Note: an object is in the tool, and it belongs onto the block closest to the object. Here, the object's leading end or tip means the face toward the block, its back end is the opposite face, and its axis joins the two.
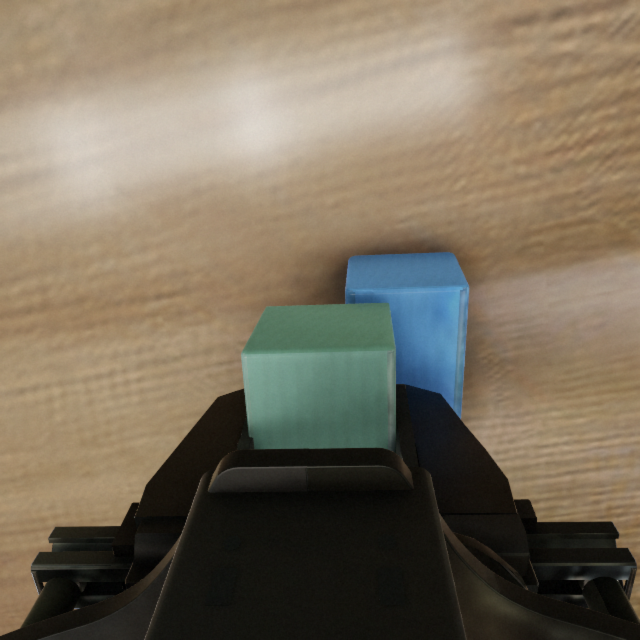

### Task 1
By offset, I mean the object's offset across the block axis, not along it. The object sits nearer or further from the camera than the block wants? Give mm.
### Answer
Further, 3.2 mm.
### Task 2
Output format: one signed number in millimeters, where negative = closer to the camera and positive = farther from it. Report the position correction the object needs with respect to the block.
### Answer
-3.2
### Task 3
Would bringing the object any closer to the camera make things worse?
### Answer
No
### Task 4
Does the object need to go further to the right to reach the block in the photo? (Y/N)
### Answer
Y
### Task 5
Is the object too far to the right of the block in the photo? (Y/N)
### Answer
N
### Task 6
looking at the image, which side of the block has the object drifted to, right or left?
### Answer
left
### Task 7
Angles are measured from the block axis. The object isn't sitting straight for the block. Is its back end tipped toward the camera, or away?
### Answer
Toward
